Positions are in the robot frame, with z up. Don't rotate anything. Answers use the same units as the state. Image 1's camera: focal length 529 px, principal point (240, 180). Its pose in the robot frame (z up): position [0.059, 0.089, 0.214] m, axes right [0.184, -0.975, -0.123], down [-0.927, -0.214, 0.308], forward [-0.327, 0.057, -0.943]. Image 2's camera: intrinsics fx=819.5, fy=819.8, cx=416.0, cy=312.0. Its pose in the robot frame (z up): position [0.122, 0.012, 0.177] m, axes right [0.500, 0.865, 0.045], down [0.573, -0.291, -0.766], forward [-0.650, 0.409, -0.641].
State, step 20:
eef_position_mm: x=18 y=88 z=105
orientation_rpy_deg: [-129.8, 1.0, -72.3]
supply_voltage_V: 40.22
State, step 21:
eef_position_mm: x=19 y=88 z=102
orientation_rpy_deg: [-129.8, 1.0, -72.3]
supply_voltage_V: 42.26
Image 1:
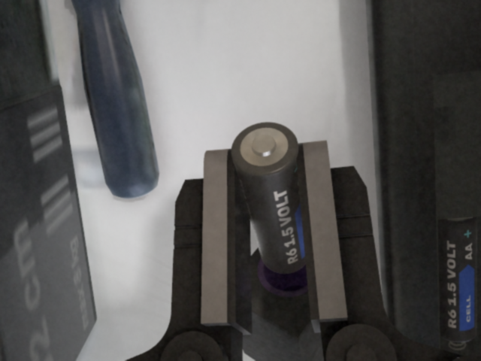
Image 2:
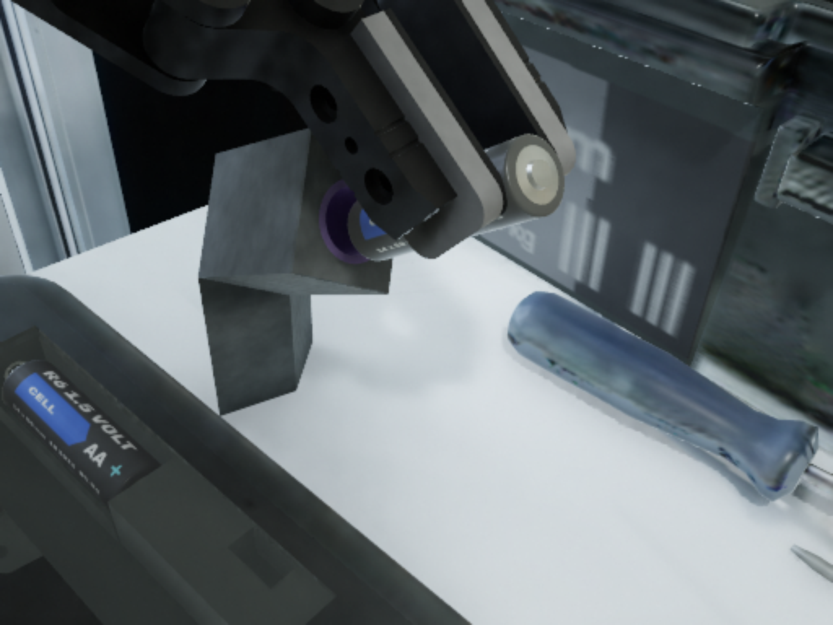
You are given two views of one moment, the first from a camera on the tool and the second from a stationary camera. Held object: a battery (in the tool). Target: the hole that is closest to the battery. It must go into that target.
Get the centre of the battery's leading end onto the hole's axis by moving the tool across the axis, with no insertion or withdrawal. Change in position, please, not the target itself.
x=-1 y=-1 z=2
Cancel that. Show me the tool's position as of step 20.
x=18 y=88 z=105
